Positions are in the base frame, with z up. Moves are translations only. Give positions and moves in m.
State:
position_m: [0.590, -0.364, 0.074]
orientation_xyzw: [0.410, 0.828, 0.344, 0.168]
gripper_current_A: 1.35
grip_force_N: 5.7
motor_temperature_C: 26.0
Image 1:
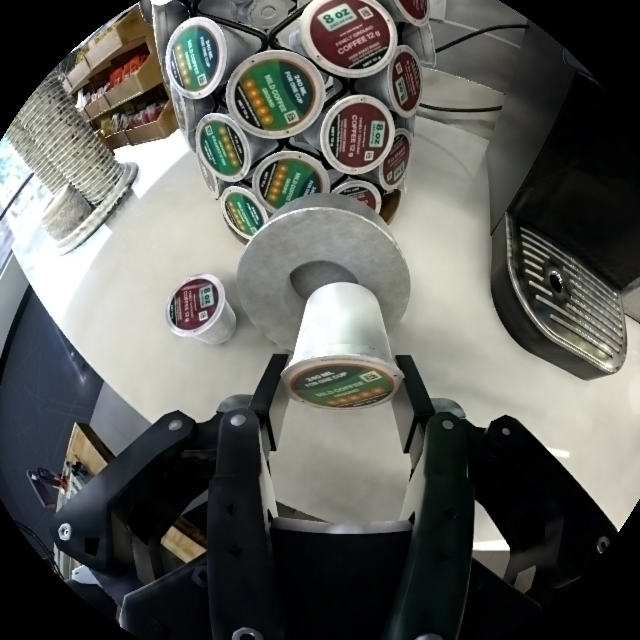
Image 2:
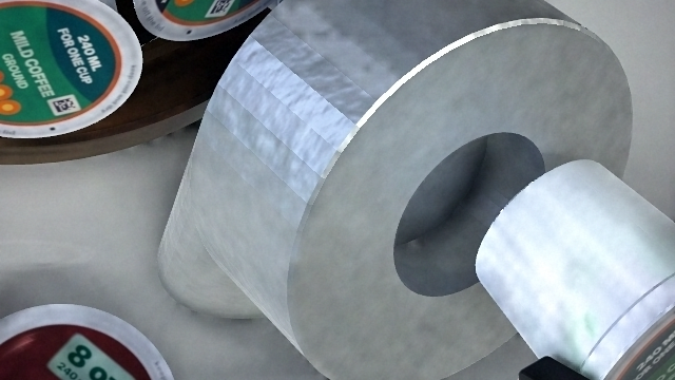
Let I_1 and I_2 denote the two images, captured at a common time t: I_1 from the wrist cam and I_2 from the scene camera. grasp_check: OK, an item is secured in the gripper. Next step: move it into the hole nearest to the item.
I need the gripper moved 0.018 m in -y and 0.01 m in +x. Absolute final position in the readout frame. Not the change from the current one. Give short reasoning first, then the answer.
Now at [0.590, -0.364, 0.074]
Move by [0.010, -0.018, 0.000]
x: 0.590 + 0.010 = 0.600
y: -0.364 - 0.018 = -0.382
z: 0.074 + 0.000 = 0.074
Final answer: [0.600, -0.382, 0.074]
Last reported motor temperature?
26.0 C
